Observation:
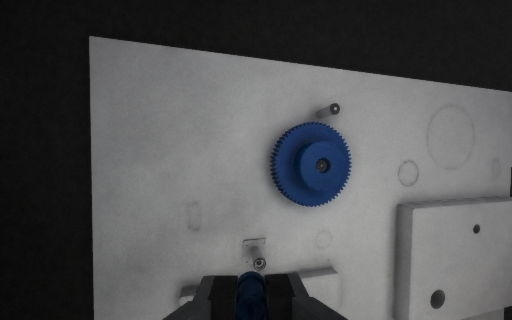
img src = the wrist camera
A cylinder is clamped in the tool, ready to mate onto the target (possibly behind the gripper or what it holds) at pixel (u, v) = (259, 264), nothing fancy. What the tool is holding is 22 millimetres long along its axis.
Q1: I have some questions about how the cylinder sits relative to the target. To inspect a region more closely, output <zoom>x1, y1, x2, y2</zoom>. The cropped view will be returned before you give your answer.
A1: <zoom>170, 180, 310, 320</zoom>
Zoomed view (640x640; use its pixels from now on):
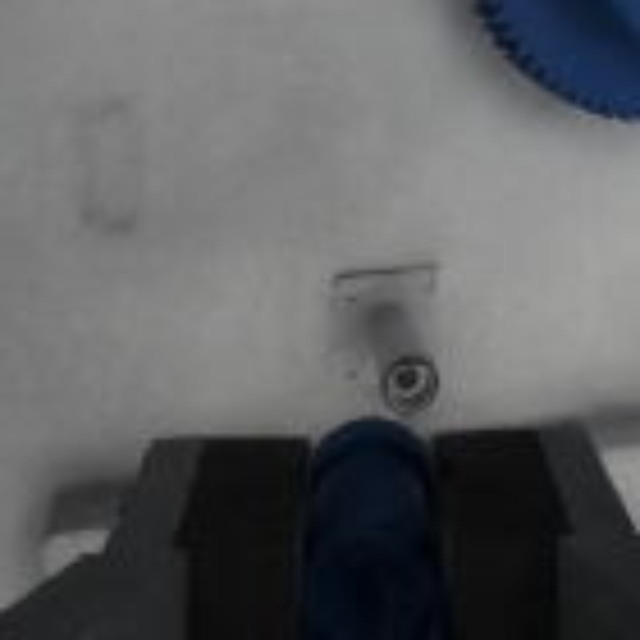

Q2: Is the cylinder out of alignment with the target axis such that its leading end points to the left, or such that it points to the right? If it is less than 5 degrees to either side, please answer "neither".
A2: Right

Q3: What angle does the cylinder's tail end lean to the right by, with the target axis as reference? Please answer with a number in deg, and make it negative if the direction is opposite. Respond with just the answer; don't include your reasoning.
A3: -8.2

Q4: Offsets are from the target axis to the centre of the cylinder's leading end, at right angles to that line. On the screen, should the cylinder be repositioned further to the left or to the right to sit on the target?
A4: It should be repositioned further to the right.

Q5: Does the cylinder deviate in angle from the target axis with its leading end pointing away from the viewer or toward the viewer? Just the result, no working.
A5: Away

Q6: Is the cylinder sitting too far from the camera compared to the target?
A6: No

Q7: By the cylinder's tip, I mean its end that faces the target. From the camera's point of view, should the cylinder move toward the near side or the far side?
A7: Toward the far side.
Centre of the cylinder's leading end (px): (369, 485)
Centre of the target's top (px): (411, 386)
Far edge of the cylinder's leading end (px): (389, 555)
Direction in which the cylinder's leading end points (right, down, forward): [-0.04, 0.06, 1.00]
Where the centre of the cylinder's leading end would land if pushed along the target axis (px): (332, 339)
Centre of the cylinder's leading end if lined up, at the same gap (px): (470, 544)
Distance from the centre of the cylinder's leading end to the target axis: 13.8 mm
